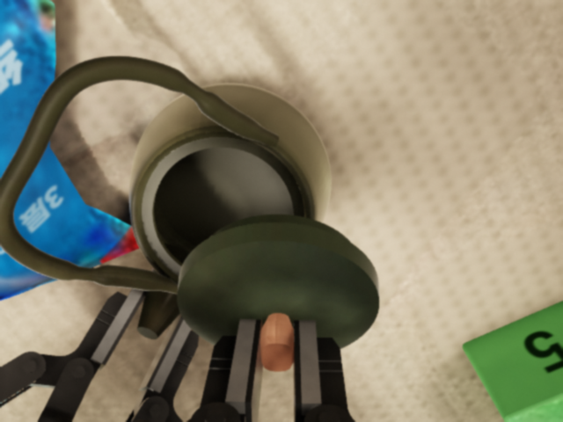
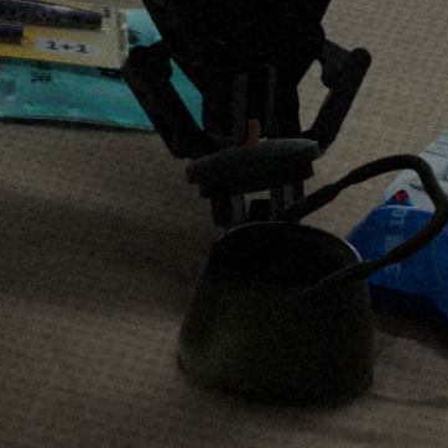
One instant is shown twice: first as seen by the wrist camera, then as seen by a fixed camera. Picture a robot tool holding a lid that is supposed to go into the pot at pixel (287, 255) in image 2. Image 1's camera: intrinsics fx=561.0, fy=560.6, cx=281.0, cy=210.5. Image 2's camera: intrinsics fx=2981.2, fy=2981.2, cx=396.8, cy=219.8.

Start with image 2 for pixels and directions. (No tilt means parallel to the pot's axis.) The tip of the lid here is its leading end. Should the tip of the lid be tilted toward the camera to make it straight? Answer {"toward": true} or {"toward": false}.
{"toward": false}
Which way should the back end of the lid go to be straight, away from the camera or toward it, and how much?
Toward the camera, 20 degrees.
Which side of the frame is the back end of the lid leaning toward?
Left
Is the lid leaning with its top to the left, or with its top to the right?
Top to the left
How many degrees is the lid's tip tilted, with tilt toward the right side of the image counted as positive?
18°
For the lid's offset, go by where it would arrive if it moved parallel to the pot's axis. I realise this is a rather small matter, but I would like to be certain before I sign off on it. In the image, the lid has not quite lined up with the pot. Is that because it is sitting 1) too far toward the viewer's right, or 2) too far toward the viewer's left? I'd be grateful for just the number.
2
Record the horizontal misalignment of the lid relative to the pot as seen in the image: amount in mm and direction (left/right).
19 mm left
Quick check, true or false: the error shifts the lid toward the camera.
True
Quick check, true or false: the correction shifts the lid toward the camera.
False
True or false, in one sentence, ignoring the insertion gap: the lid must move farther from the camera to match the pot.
True, it must move farther from the camera.
